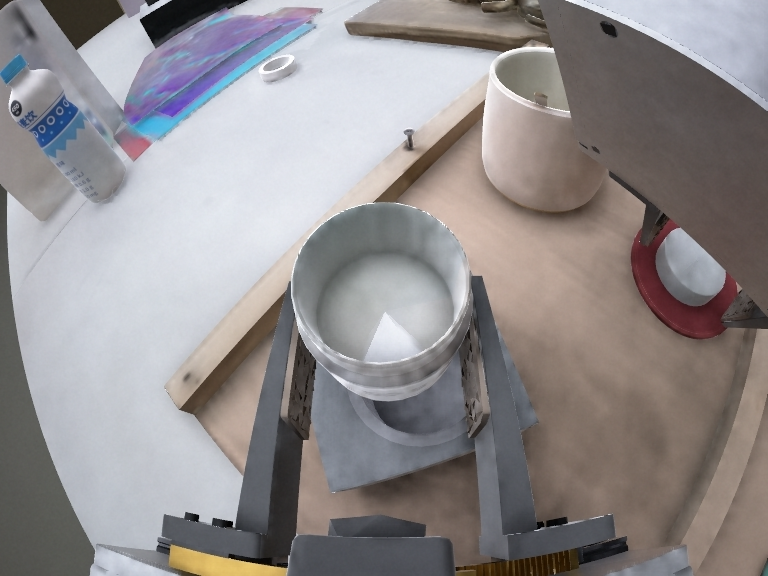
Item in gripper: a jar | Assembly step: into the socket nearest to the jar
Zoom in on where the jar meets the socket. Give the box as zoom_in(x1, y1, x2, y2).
zoom_in(190, 190, 490, 490)
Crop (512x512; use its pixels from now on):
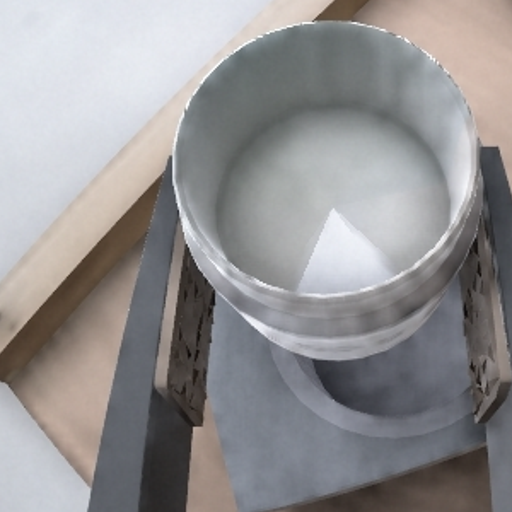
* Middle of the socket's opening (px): (393, 306)
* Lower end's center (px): (338, 246)
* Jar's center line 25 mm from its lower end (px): (332, 206)
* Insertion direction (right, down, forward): [0.17, 0.47, 0.87]
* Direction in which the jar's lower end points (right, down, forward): [0.05, 0.40, 0.92]
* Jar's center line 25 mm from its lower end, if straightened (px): (316, 196)
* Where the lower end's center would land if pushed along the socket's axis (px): (350, 273)

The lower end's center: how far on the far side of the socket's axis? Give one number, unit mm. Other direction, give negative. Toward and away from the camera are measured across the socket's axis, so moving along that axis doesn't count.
11.8

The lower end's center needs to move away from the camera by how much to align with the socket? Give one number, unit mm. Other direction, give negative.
-11.8

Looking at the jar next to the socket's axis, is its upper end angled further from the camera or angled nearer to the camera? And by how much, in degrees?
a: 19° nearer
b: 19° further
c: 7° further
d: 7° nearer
d

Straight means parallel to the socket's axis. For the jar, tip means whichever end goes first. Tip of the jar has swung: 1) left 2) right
1

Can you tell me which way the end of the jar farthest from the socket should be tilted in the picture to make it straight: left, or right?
Left
